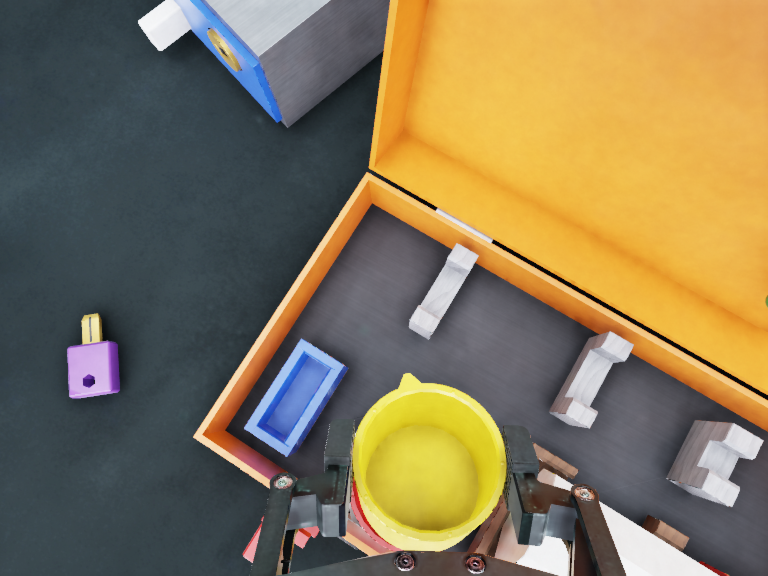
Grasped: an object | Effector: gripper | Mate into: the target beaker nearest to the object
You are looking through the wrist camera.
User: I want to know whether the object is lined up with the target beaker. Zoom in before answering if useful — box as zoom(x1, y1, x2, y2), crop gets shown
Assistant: zoom(290, 306, 560, 576)
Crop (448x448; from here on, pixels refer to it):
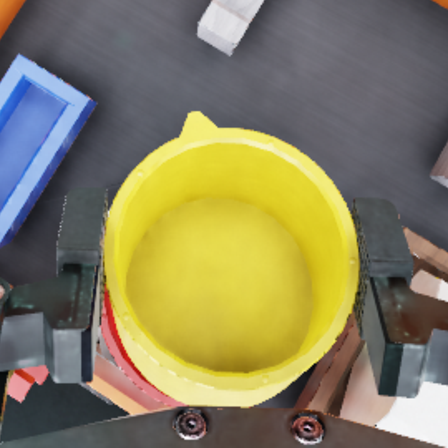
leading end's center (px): [218, 293]
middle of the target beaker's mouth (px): [208, 293]
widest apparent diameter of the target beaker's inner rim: 216 px
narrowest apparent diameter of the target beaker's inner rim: 202 px
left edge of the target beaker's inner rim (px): [105, 292]
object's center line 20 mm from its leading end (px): [223, 275]
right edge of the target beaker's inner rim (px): [312, 293]
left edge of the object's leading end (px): [112, 293]
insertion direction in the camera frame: [0.03, 0.20, 0.98]
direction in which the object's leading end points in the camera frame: [0.00, 0.50, 0.87]
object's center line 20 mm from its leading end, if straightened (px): [222, 308]
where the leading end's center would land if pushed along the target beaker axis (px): [214, 282]

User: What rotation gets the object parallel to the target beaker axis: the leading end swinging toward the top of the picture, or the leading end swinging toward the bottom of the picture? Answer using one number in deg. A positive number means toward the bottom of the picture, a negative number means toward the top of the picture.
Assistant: -18.7

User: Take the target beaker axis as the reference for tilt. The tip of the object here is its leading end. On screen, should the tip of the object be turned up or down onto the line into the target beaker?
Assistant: up

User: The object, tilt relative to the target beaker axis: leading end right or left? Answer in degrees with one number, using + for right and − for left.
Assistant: -1.2

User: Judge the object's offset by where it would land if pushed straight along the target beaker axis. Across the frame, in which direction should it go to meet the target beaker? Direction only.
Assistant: left

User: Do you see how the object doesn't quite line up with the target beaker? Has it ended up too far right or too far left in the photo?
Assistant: It's ended up too far right.

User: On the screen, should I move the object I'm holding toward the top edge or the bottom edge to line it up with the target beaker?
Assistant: bottom
